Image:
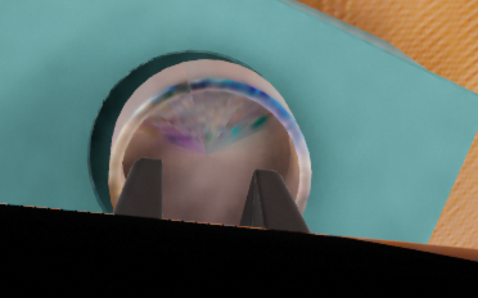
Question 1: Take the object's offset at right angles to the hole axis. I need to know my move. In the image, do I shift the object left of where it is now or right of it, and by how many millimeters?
Left of it, 1.3 mm
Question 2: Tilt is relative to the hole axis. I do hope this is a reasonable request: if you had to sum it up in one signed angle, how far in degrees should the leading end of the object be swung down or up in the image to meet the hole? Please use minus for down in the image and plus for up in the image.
-14°
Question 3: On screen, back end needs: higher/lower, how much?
Higher, 14°
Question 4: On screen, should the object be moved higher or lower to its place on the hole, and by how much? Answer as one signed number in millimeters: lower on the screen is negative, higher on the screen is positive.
-1.0 mm
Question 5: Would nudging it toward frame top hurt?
Yes
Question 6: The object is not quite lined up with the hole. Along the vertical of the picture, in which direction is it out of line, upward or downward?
Upward
